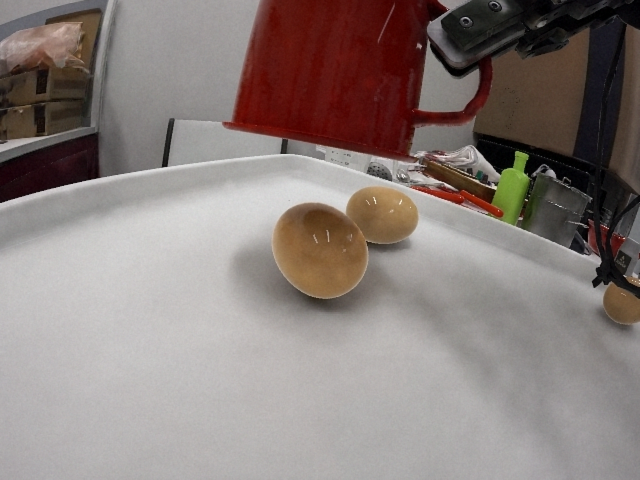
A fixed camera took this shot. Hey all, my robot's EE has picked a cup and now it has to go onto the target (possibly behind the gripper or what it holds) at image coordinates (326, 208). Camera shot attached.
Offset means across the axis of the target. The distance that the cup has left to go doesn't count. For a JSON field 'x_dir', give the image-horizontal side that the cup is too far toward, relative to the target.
left

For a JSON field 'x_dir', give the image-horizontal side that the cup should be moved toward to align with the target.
right

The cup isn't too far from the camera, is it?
Yes, it is.

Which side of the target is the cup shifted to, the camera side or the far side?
The far side, 5.2 mm.

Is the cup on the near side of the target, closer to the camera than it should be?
No

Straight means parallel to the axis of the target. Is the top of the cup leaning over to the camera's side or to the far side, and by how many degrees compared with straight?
To the far side, 3 degrees.
